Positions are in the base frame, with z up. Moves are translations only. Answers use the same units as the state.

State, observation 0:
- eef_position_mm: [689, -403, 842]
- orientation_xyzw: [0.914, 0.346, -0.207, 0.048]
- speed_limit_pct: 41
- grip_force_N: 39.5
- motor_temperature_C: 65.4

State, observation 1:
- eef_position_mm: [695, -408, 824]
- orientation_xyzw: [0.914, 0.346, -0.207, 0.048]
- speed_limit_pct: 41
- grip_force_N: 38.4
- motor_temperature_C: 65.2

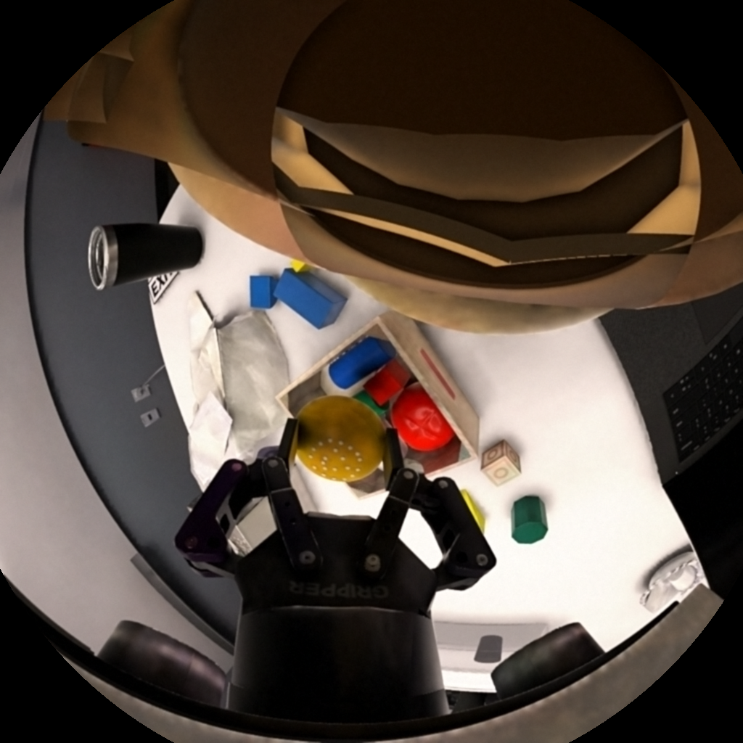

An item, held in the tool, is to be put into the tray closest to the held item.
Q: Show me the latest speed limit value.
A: 41%
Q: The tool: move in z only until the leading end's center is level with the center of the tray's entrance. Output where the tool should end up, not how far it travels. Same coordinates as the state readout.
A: [695, -408, 788]
